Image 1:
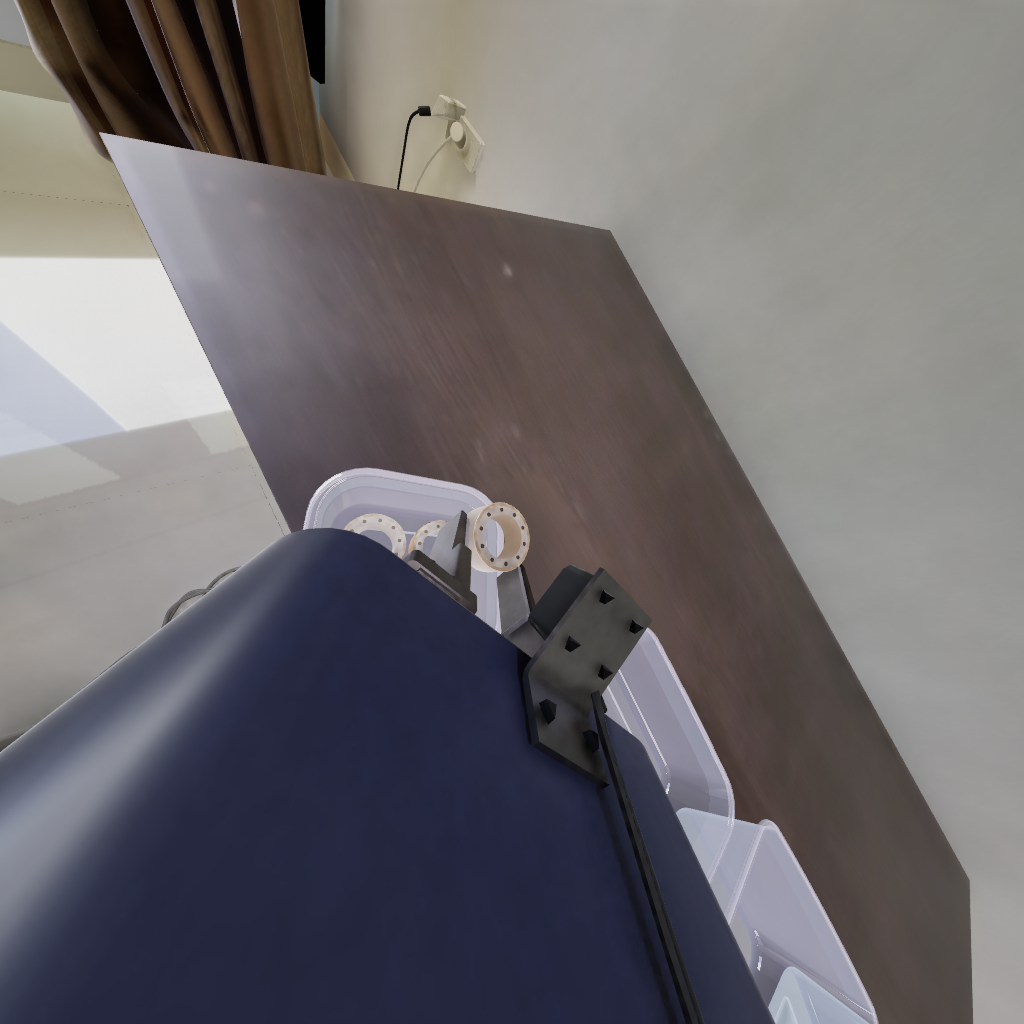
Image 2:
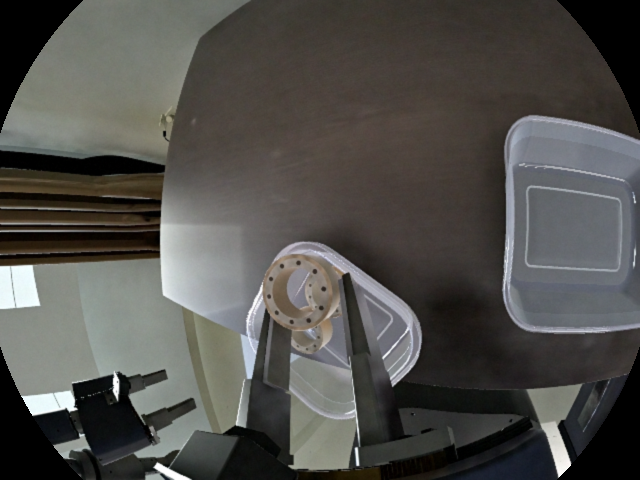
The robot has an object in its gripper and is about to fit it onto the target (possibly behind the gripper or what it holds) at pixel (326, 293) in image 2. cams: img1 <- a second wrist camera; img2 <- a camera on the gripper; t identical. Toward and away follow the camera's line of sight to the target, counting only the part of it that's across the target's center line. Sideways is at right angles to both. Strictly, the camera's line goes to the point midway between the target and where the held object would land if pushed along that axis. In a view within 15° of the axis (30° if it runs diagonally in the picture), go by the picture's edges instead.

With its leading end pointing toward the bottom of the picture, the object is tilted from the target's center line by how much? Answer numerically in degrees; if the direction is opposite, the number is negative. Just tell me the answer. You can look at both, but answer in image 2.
+1

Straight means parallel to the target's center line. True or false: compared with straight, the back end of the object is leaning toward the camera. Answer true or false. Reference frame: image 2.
true

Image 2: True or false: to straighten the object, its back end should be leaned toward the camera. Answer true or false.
false

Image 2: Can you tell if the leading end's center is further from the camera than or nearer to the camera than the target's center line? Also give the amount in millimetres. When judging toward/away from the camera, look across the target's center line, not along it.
Nearer, 15 mm
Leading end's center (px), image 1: (487, 539)
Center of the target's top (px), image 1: (441, 547)
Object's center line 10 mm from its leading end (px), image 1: (496, 537)
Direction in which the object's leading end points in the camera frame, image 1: [-0.61, 0.16, 0.78]
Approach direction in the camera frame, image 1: [-0.46, 0.28, 0.84]
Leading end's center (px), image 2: (307, 289)
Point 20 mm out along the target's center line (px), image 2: (313, 299)
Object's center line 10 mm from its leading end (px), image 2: (300, 291)
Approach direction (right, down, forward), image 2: [0.48, -0.01, 0.88]
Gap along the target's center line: 45 mm
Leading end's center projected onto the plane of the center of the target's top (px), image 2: (338, 277)
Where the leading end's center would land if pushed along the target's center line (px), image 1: (463, 551)

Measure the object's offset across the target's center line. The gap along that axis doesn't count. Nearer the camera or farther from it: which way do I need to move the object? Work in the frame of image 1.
Nearer the camera.

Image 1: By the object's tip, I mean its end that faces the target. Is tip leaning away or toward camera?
toward

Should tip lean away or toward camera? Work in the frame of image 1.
away
